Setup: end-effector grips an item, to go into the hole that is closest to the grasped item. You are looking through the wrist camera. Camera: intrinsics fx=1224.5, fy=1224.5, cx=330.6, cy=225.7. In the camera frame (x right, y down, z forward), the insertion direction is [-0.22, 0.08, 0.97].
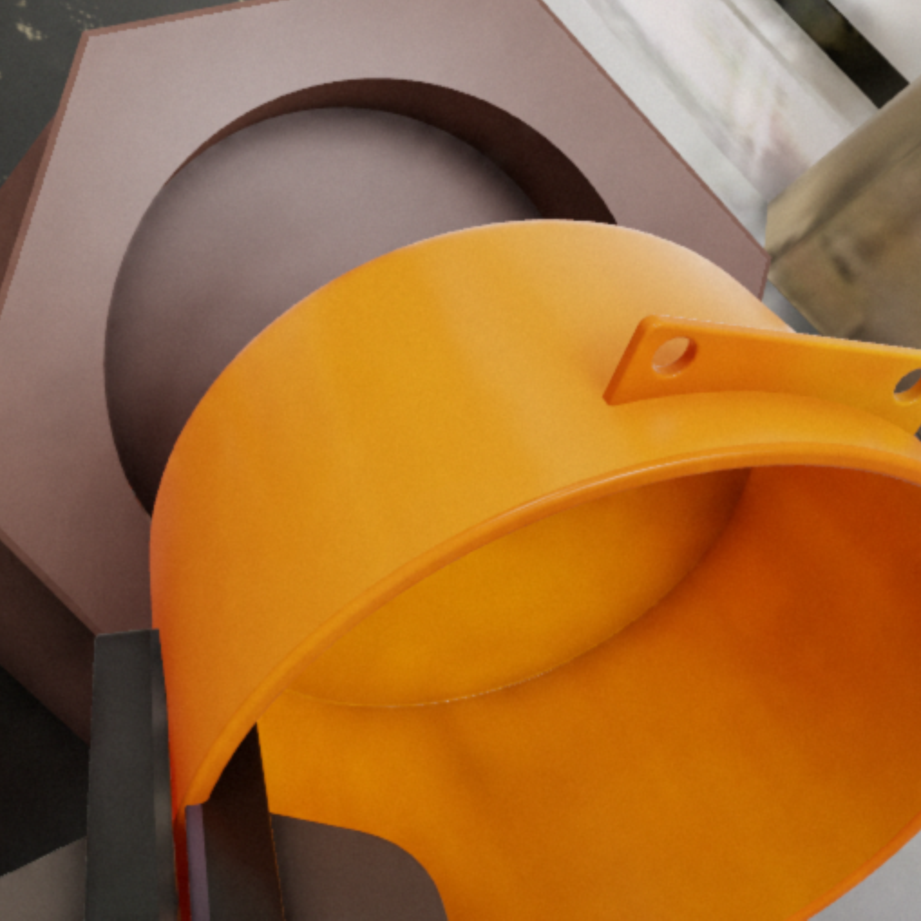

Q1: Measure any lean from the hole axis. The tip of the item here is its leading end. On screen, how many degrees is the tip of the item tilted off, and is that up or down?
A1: 33°, up

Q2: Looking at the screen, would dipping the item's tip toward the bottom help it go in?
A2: Yes

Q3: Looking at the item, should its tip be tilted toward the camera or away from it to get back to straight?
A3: away

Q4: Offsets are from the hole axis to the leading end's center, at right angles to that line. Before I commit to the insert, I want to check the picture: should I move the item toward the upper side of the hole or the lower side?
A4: Move it toward the upper side in the picture.

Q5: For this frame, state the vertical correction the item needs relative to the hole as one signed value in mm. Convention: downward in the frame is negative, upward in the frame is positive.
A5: +14.0 mm

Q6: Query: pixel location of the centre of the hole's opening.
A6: x=391, y=359

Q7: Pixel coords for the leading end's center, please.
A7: x=472, y=485

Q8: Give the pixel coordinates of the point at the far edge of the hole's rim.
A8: x=647, y=421

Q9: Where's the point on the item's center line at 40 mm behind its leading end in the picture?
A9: x=609, y=774

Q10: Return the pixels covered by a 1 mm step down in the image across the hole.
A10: 6.6

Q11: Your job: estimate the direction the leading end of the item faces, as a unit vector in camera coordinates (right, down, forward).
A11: [-0.23, -0.51, 0.83]

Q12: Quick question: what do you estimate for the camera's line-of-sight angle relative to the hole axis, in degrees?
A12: 15°

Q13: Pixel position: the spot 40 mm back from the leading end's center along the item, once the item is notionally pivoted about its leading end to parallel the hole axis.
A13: x=617, y=540

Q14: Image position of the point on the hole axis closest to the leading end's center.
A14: x=469, y=366

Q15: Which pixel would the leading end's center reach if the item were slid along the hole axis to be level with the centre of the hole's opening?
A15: x=392, y=455

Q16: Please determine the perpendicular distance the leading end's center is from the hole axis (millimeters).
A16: 14.4 mm
